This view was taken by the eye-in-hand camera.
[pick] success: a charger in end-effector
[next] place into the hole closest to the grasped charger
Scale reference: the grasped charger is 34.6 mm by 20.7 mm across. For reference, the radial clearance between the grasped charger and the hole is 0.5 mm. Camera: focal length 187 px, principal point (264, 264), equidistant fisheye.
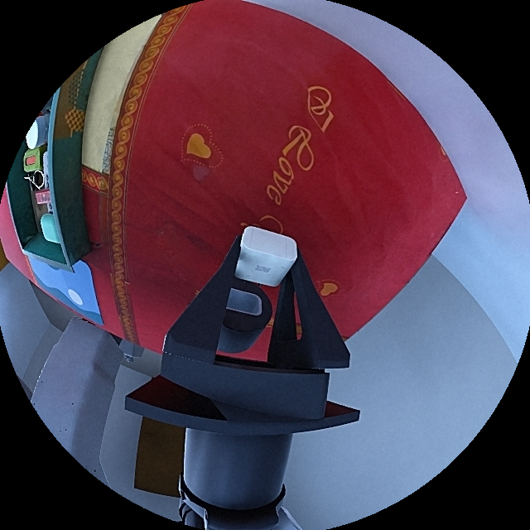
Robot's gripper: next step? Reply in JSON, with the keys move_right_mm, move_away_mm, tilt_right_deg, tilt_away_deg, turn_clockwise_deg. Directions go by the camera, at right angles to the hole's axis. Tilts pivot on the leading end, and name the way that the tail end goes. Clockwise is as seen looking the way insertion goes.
{"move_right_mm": -3.4, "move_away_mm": -1.8, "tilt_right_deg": 0, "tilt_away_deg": 17, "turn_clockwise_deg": -2}
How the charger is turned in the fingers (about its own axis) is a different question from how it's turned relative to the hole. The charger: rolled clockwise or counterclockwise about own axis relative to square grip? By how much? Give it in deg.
clockwise, 1 degree
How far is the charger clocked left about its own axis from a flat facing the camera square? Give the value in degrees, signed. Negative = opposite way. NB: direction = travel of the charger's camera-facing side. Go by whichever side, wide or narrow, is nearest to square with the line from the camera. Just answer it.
-14
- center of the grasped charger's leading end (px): (251, 282)
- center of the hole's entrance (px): (239, 300)
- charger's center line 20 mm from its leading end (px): (259, 267)
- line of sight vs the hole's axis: 46 degrees
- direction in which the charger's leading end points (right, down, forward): [-0.30, 0.59, 0.75]
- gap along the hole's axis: 22 mm
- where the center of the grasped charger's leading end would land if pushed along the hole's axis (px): (243, 300)
